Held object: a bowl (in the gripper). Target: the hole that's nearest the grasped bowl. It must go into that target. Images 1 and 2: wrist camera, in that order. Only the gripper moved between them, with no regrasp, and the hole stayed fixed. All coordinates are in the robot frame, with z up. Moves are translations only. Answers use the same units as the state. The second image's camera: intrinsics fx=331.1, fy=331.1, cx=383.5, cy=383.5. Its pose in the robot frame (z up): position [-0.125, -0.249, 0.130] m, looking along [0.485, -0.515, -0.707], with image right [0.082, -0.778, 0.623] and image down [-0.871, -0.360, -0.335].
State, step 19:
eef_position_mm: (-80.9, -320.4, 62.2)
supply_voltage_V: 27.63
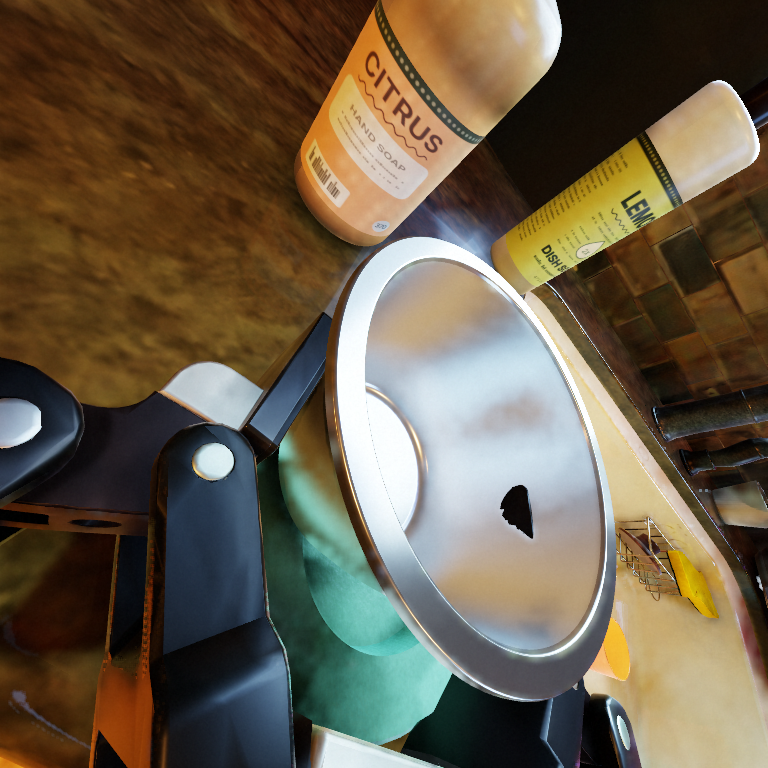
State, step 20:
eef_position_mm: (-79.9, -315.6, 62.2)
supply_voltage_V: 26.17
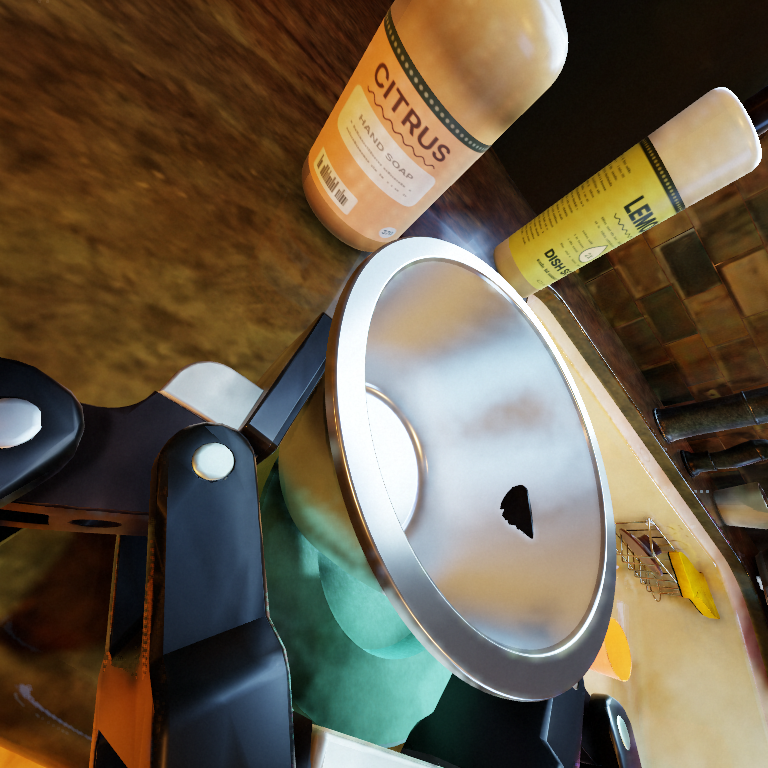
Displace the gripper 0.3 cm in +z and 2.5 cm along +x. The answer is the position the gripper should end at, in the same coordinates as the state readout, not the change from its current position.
(-54.9, -315.6, 65.2)
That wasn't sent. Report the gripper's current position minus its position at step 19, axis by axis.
(1.0, 4.8, 0.0)
